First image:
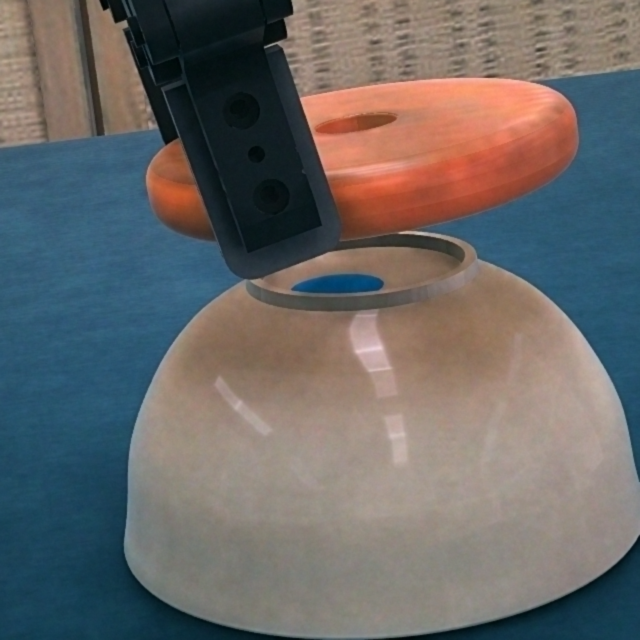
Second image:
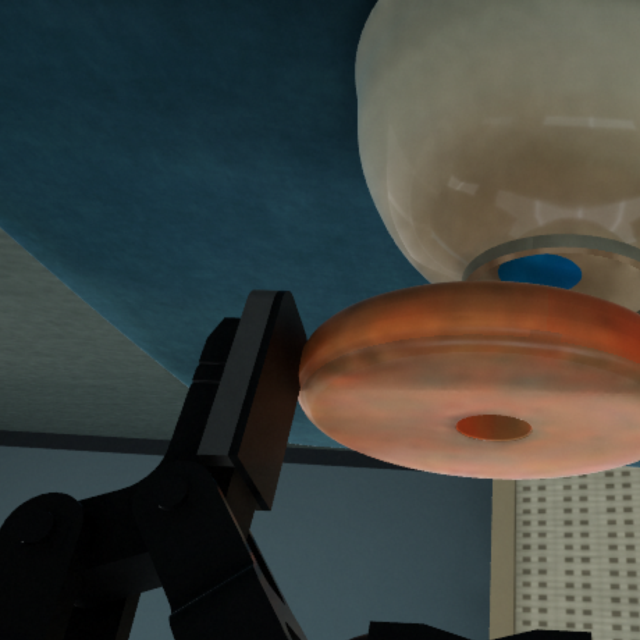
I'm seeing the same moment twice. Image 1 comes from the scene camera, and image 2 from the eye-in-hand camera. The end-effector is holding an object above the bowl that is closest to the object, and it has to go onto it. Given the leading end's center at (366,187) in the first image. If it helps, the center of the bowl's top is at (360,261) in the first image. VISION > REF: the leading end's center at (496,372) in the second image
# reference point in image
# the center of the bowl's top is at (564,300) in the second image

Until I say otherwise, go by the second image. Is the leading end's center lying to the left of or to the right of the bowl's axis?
left

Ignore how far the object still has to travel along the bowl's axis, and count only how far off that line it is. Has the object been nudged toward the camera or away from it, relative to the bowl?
Toward it

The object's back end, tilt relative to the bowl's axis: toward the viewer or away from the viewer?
toward

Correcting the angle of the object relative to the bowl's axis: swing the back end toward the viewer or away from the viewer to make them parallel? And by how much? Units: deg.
4° away
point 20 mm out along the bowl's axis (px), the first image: (353,172)
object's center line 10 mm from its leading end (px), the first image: (358,140)
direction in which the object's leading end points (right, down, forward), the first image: [0.15, 0.94, 0.30]
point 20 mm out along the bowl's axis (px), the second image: (562,377)
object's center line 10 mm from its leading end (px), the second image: (494,413)
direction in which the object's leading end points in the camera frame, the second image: [0.04, -0.89, 0.46]
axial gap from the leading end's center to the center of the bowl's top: 20.1 mm
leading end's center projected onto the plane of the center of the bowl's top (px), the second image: (501,296)
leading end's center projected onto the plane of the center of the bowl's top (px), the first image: (373,280)
